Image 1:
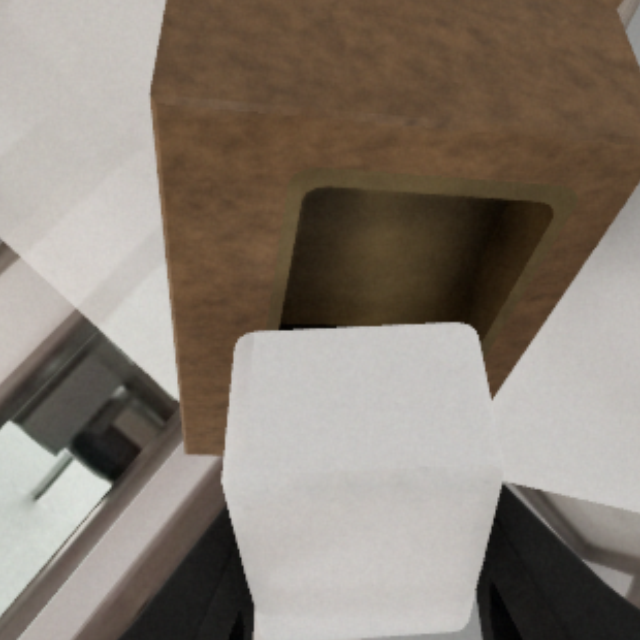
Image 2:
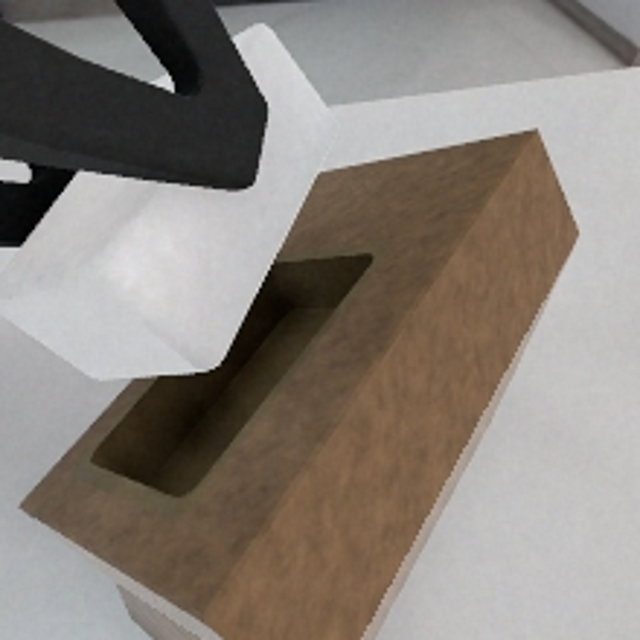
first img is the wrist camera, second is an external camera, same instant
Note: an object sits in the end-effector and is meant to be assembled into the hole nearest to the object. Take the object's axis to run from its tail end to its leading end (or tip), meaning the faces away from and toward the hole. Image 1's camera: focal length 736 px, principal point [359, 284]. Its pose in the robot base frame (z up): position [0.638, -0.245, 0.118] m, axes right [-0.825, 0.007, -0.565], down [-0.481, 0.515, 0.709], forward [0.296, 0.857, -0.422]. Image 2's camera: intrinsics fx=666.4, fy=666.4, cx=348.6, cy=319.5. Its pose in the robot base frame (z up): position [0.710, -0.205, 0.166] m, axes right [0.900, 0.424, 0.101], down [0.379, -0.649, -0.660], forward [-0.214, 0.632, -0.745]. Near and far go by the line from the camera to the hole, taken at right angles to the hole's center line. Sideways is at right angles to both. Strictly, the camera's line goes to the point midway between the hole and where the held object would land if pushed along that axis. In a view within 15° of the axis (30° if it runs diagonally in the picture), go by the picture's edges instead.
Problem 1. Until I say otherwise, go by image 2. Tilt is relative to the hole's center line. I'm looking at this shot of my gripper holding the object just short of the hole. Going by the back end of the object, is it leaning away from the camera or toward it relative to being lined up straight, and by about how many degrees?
Toward the camera, 5°
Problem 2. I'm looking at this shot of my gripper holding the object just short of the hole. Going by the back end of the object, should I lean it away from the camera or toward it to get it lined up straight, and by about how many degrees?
Away from the camera, 5°
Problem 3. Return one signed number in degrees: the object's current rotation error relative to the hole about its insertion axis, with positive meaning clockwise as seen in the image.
-10
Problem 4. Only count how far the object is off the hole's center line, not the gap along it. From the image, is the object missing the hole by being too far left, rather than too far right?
No
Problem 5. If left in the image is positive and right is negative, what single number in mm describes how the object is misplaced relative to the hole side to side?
-10.5 mm
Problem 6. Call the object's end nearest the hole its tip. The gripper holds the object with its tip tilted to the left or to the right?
The tip is tilted to the right.
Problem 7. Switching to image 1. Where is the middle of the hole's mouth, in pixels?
[391, 309]
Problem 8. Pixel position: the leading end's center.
[356, 432]
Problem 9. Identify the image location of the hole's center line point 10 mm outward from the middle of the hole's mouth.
[395, 363]
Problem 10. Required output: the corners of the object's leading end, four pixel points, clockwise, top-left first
[224, 327], [478, 315], [450, 506], [268, 515]
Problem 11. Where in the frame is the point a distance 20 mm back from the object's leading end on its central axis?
[361, 555]
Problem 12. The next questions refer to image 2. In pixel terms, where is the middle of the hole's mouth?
[233, 356]
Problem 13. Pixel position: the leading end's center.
[224, 250]
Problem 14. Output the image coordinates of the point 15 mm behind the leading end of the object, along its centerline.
[163, 189]
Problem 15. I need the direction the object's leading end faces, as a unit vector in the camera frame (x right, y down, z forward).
[0.54, 0.59, 0.59]
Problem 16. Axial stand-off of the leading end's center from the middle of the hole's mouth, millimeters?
17.6 mm
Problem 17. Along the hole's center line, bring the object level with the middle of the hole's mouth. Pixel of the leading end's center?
[278, 322]
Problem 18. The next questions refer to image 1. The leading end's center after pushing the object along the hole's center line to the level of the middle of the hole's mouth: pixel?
[351, 336]
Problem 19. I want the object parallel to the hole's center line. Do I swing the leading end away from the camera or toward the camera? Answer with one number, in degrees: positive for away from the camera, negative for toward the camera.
-9
